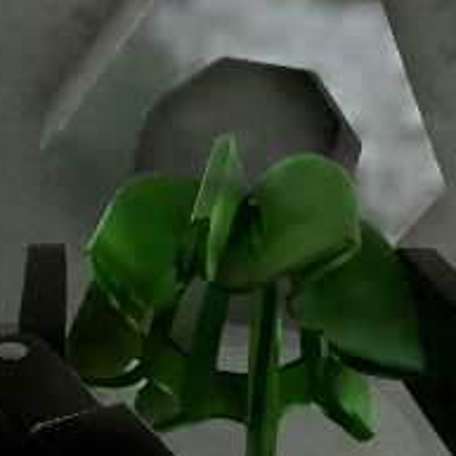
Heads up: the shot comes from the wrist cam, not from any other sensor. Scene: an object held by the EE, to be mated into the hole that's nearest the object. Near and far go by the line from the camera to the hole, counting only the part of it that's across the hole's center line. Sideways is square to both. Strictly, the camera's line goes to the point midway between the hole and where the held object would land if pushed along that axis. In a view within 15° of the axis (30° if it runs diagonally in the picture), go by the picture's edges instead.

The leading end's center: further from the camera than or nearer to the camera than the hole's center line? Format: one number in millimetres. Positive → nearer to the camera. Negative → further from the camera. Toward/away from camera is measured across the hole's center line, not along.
-2
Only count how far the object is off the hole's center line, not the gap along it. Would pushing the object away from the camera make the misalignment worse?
Yes
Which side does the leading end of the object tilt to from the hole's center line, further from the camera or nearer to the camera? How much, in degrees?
nearer, 5°
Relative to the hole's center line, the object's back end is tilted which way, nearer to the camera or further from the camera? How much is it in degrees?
further, 5°
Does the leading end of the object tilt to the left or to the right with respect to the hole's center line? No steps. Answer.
right
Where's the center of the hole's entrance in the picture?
[242, 170]
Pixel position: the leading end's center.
[252, 201]
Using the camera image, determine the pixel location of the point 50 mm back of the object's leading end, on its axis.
[228, 368]
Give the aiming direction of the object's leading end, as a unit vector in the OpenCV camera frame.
[0.27, -0.53, 0.80]
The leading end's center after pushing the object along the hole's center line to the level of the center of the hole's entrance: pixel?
[242, 180]
